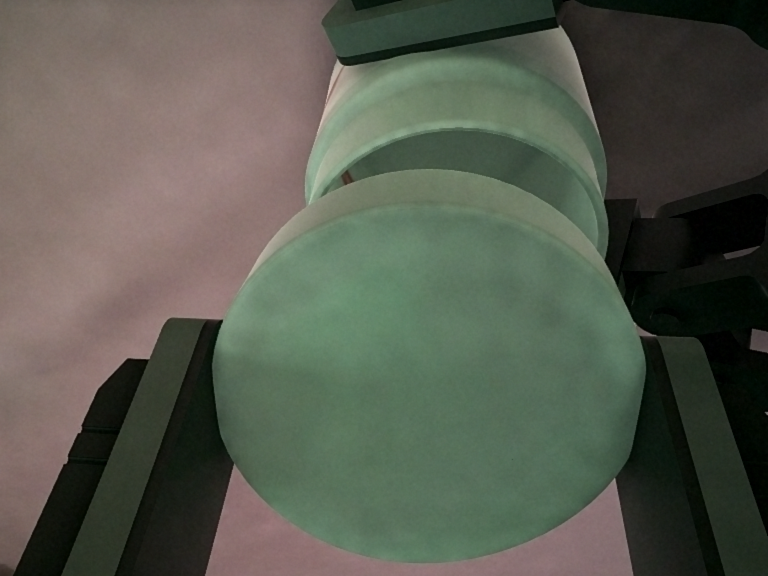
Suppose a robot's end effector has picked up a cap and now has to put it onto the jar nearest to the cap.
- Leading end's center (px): (428, 353)
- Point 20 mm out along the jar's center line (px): (453, 357)
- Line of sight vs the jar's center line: 41°
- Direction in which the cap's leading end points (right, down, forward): [0.06, -0.45, 0.89]
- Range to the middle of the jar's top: 10.5 cm
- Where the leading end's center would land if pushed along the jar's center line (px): (430, 282)
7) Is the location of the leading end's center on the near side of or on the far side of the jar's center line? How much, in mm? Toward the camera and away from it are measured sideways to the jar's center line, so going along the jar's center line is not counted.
5.4 mm to the far side
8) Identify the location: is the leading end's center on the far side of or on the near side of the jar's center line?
Far side
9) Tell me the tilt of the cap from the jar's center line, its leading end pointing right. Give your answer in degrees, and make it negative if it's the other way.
-1
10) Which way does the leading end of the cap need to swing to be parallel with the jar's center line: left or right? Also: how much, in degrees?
1° right
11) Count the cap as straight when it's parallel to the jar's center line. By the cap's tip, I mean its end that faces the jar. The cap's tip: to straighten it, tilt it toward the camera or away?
Toward, by 17°.
